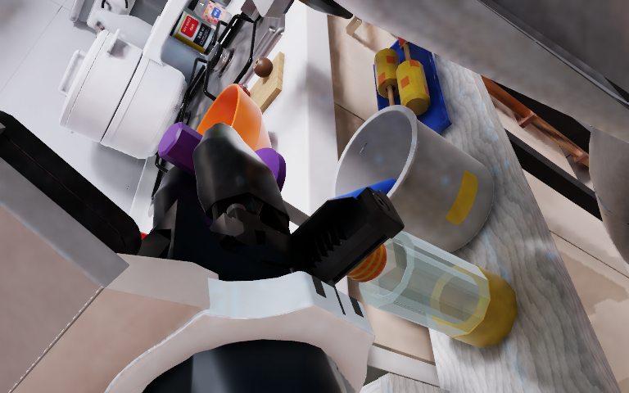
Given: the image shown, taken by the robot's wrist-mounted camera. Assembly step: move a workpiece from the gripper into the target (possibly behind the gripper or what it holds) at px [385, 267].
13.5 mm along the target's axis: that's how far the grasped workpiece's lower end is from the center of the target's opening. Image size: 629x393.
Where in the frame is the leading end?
(371, 262)
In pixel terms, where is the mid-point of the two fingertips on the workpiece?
(206, 150)
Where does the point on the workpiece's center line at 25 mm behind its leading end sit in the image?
(341, 244)
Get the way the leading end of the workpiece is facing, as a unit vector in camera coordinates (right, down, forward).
[0.68, 0.45, 0.58]
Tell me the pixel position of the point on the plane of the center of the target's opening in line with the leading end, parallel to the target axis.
(389, 270)
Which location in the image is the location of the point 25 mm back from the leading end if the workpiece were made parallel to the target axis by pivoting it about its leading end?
(335, 247)
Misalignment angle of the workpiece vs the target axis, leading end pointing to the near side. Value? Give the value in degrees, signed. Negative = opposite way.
-10
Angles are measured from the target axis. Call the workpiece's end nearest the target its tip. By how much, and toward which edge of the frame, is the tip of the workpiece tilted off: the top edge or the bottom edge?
6° toward the bottom edge
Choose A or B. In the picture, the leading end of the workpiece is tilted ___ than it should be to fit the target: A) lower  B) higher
A
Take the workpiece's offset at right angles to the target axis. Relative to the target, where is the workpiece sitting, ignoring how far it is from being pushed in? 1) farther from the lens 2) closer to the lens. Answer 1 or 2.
2
